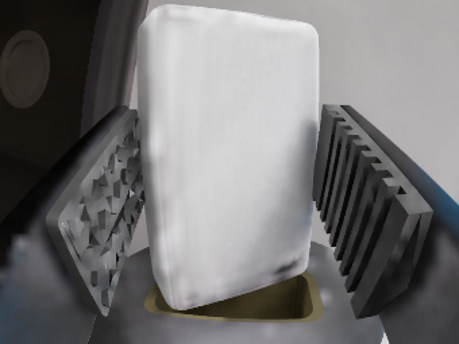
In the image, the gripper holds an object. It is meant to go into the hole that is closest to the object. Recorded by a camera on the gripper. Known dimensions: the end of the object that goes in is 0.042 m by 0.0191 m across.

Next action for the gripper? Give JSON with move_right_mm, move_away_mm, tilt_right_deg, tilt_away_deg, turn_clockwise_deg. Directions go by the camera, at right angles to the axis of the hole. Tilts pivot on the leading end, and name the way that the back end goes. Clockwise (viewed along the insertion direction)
{"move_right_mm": 0.1, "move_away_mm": 0.6, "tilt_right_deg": -1, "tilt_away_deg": 0, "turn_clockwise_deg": 33}
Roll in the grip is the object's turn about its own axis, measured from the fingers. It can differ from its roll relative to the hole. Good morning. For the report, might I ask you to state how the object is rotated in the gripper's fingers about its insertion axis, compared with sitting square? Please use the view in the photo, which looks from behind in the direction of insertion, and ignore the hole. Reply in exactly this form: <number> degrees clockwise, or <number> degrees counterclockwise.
25.7 degrees counterclockwise
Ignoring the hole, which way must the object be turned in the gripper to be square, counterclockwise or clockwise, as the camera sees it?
It must be turned clockwise in the gripper.
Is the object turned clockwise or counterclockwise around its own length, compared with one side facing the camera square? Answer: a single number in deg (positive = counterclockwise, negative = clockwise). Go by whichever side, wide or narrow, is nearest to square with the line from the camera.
26.5
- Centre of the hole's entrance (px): [234, 293]
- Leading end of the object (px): [233, 280]
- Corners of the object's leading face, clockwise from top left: [157, 280], [275, 250], [307, 274], [174, 318]
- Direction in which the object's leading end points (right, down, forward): [0.00, 0.99, 0.15]
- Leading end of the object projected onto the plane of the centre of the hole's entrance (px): [233, 295]
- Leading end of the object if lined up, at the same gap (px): [233, 279]
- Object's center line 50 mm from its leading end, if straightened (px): [229, 99]
